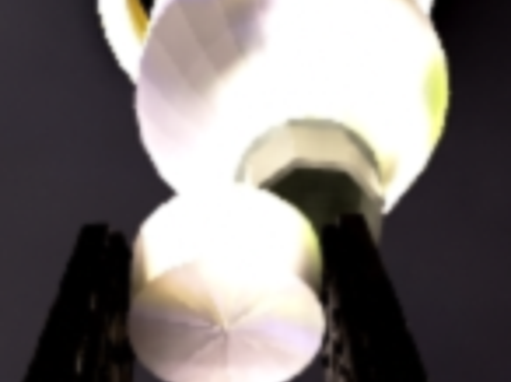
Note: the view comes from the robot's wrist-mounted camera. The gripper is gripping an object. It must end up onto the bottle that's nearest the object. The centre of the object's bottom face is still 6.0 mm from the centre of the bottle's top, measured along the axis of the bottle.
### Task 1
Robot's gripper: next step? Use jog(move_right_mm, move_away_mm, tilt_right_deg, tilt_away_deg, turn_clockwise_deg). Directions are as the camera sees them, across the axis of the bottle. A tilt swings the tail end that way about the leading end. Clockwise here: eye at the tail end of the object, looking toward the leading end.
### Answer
jog(14.4, -0.2, 2, -12, 0)
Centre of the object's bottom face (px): (227, 249)
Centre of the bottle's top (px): (315, 221)
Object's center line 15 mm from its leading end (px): (226, 322)
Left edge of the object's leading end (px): (138, 256)
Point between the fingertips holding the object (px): (226, 289)
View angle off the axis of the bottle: 30°
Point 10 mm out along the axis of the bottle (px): (321, 253)
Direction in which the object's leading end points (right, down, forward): [-0.02, -0.52, 0.85]
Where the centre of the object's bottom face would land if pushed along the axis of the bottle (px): (226, 230)
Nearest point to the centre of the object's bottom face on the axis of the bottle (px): (318, 240)
